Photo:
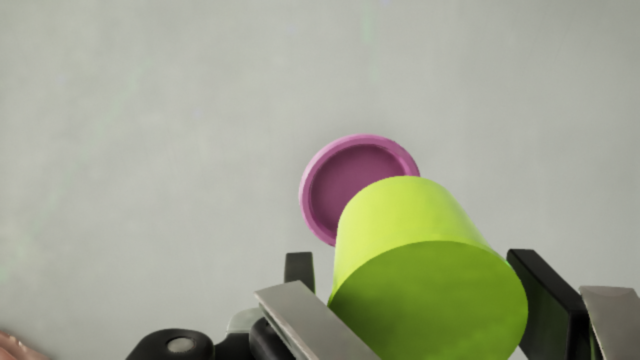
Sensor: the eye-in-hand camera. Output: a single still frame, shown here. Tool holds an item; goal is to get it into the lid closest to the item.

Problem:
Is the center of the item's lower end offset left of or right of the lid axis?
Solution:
left

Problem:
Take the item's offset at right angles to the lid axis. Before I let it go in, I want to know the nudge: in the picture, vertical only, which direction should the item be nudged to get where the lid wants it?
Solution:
Down

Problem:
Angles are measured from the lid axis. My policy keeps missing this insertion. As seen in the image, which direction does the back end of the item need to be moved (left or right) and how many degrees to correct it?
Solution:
Right, 4 degrees

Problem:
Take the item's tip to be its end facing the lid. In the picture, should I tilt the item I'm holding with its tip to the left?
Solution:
Yes

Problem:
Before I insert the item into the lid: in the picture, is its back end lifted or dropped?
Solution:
Dropped
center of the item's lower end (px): (399, 228)
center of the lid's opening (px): (361, 194)
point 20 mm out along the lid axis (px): (371, 207)
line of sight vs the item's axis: 30°
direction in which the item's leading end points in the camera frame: [-0.06, -0.40, 0.91]
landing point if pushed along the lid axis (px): (358, 177)
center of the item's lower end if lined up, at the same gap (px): (404, 249)
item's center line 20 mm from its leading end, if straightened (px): (418, 250)
